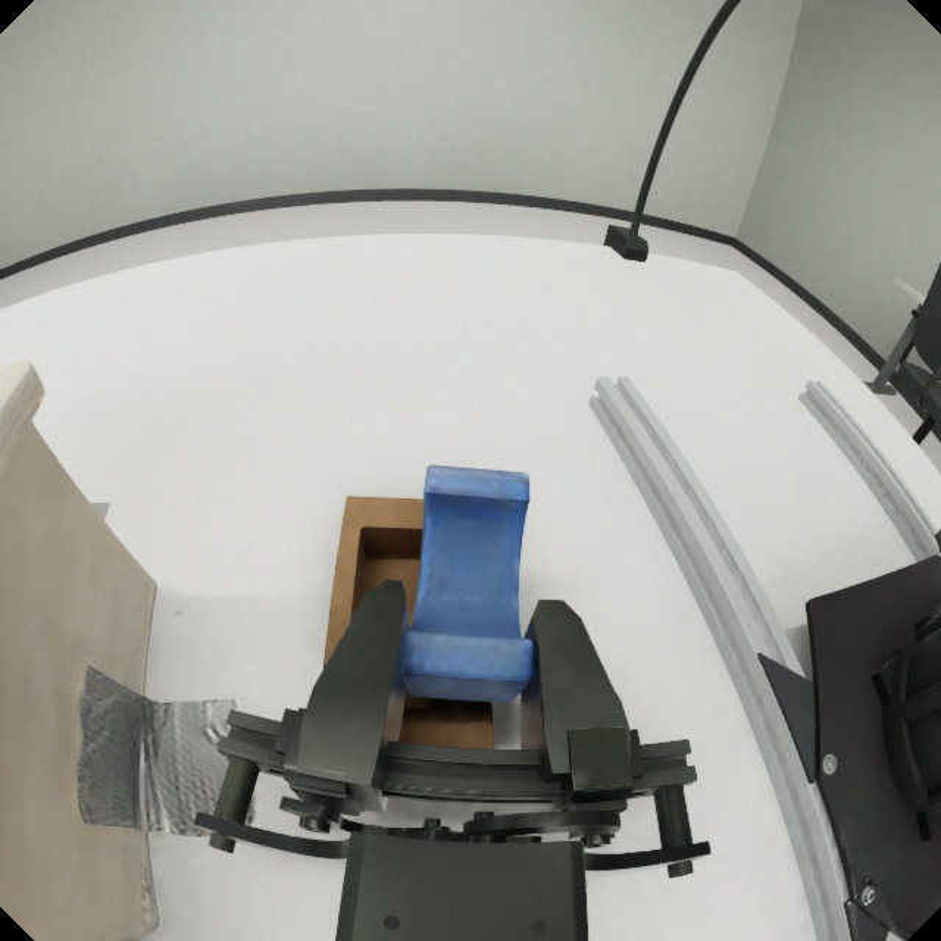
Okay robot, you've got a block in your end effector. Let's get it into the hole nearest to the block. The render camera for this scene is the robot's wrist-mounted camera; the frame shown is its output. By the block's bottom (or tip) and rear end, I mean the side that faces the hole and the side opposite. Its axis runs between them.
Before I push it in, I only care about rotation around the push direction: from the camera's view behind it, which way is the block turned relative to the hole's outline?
Clockwise

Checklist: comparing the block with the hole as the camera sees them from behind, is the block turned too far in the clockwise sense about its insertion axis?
Yes

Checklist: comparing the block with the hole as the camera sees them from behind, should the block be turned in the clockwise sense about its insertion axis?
No

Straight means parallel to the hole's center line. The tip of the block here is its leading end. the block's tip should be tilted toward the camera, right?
yes

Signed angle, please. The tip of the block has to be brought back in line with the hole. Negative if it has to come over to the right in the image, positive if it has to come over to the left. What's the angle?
2°

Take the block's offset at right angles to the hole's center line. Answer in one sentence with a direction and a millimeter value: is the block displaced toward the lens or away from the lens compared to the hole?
It is displaced 2.4 mm away from the lens.

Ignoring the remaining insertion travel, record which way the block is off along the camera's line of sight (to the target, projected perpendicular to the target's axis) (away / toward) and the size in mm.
Away, 2.4 mm

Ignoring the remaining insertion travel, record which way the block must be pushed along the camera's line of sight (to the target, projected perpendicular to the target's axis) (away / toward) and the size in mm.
Toward, 2.4 mm

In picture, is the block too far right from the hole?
Yes

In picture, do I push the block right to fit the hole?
No
